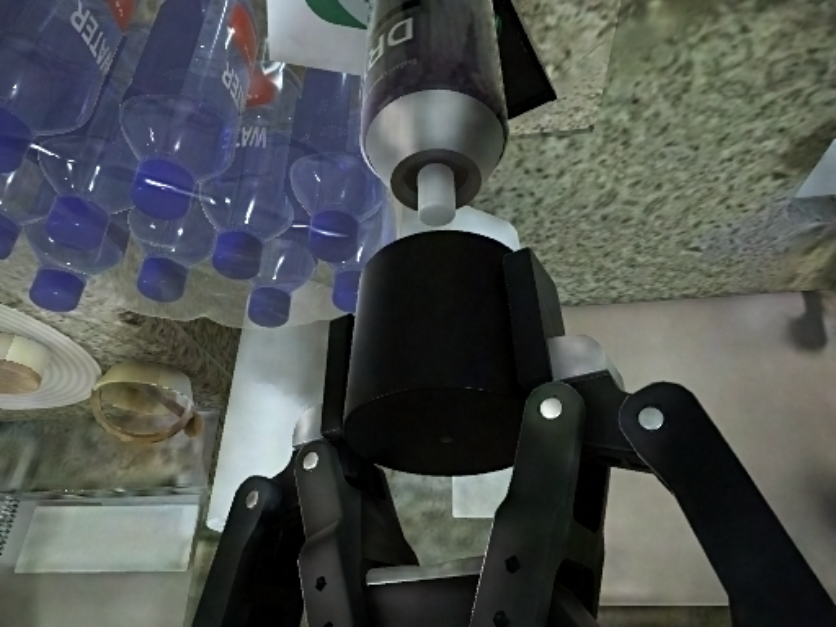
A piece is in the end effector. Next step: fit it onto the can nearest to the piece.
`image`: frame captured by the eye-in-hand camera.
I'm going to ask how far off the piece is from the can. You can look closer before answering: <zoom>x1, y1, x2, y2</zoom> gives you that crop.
<zoom>240, 140, 580, 480</zoom>
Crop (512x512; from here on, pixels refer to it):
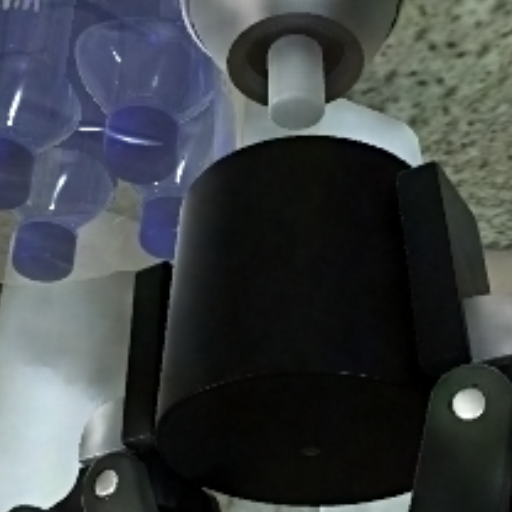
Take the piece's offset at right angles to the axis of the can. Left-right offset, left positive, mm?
-1.7 mm
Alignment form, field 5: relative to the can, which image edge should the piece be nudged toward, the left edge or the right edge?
Left edge
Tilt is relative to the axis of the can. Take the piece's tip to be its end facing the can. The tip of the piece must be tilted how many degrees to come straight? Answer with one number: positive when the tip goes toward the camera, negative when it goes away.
+7.3°
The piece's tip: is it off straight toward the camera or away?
Away, by 7.3°.
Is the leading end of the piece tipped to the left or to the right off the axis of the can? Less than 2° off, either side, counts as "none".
none
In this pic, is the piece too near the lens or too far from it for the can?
Too far
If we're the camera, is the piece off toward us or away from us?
away from us
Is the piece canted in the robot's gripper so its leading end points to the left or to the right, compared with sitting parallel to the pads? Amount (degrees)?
0.2° left
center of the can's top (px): [296, 114]
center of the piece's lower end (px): [308, 228]
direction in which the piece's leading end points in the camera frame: [0.02, -0.80, 0.60]
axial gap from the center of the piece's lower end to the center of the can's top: 25.3 mm
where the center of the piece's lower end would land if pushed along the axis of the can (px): [305, 128]
